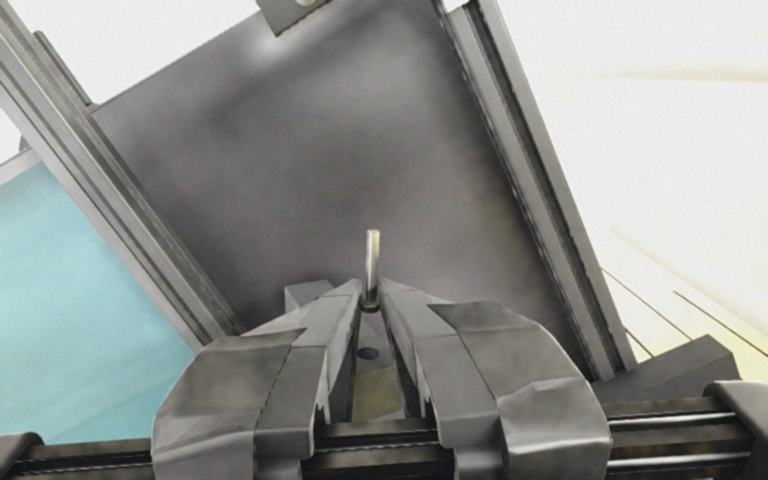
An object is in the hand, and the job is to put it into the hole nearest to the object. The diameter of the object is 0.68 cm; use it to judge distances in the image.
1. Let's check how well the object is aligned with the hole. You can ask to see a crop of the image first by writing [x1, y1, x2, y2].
[230, 180, 440, 390]
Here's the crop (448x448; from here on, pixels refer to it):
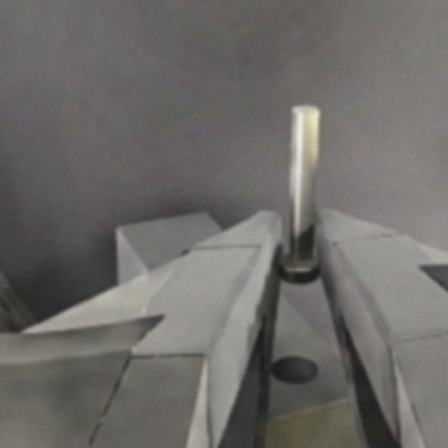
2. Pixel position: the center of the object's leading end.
(299,276)
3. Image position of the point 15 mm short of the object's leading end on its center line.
(301,191)
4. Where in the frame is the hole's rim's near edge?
(294,384)
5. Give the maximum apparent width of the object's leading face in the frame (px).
41
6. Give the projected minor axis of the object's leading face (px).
19
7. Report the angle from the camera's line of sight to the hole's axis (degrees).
57
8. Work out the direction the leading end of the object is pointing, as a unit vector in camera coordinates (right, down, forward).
[-0.03, 0.95, 0.32]
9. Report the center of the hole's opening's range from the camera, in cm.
18.0 cm
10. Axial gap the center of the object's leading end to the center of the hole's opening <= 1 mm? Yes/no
No
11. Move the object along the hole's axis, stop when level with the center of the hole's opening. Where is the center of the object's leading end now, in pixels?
(295,386)
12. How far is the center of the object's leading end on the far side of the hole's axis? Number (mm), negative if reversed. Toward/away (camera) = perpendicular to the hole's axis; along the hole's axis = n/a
-5.0
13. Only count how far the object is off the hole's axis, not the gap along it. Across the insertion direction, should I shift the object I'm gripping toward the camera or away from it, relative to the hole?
I should shift it away from the camera.
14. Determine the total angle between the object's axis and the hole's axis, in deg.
1
